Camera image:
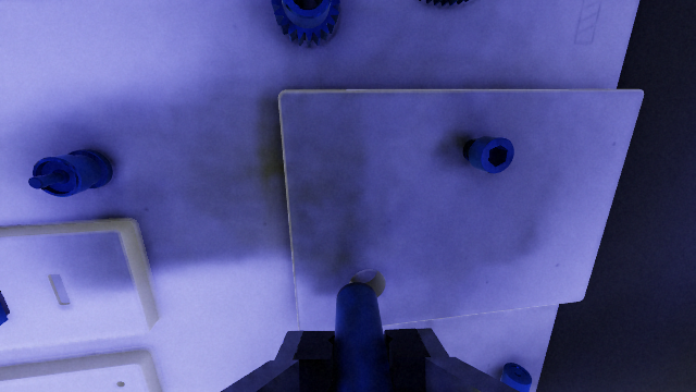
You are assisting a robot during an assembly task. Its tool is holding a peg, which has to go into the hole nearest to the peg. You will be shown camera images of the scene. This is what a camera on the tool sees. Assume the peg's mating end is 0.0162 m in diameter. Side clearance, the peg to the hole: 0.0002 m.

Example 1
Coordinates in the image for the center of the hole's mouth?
(367, 285)

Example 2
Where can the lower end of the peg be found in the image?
(356, 299)

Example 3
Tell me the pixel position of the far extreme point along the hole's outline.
(371, 300)

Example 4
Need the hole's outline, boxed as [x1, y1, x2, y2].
[349, 269, 385, 301]

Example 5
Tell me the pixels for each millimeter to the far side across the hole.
1.9

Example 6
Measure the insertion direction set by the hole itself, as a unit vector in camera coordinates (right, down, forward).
[-0.14, -0.29, 0.95]

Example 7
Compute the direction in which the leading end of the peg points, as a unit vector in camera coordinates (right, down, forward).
[0.00, -0.29, 0.96]

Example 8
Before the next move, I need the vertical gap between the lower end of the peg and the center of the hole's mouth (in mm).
12

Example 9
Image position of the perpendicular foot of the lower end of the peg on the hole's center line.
(373, 304)

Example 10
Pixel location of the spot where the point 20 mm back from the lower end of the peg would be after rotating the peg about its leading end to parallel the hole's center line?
(367, 339)

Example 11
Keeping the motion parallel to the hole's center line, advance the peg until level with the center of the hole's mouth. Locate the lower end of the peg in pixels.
(351, 280)

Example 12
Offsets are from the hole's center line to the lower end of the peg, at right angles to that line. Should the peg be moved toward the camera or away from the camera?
away from the camera

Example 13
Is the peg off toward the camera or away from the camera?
toward the camera

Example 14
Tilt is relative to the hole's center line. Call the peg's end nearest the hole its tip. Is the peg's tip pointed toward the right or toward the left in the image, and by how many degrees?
Toward the right, 8°

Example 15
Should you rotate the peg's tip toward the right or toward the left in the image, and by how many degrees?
Toward the left, 8°
